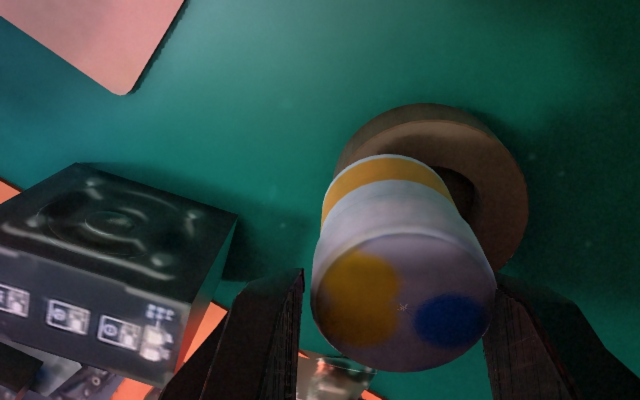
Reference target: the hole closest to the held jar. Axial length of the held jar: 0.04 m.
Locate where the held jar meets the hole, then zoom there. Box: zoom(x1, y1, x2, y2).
zoom(200, 30, 560, 390)
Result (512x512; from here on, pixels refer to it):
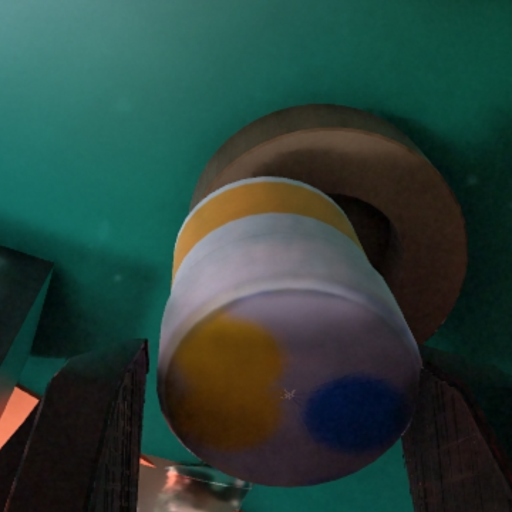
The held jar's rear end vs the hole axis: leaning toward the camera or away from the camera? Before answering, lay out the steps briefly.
If it were straight, the held jar would be seen about 25° from end-on
It's seen about 27° from end-on
Its rear end leans 27 - 25 = 2° away from the camera, so its leading end points toward the camera
Final answer: away
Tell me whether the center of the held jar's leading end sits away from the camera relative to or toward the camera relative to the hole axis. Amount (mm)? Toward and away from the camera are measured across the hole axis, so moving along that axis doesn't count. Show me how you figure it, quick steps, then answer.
Leading end at [264, 256], hole at [323, 266]
Gap along the axis ≈ 21.8 mm
Pushed straight in, it lands at [260, 211]
Its miss has a component of 64.8 px toward the camera
Scale that way ≈ 4.49 px/mm
Offset = 64.8 / 4.49 = 14.4 mm
Final answer: toward, 14.4 mm
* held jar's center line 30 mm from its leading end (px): [276, 353]
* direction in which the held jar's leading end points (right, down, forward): [0.06, -0.43, 0.90]
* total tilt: 2°
